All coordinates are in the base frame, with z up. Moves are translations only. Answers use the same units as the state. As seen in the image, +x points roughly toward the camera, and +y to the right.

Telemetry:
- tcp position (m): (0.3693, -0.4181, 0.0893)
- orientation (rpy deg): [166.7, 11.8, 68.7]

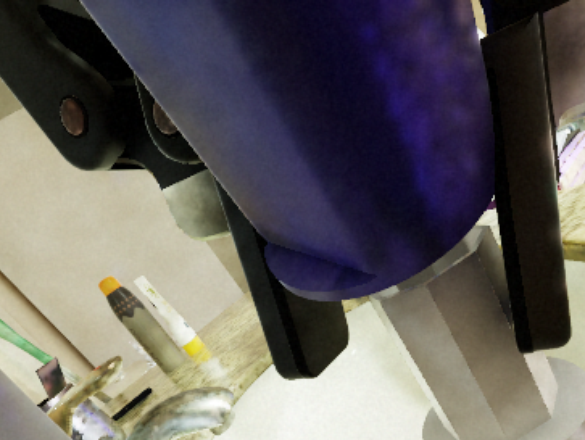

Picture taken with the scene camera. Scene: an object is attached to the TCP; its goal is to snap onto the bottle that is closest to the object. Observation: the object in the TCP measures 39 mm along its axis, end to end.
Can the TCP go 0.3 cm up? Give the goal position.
(0.3693, -0.4181, 0.0923)

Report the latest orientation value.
[166.7, 11.8, 68.7]

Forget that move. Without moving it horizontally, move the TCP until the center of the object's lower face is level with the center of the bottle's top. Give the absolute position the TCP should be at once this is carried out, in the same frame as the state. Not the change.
(0.3693, -0.4181, 0.0751)
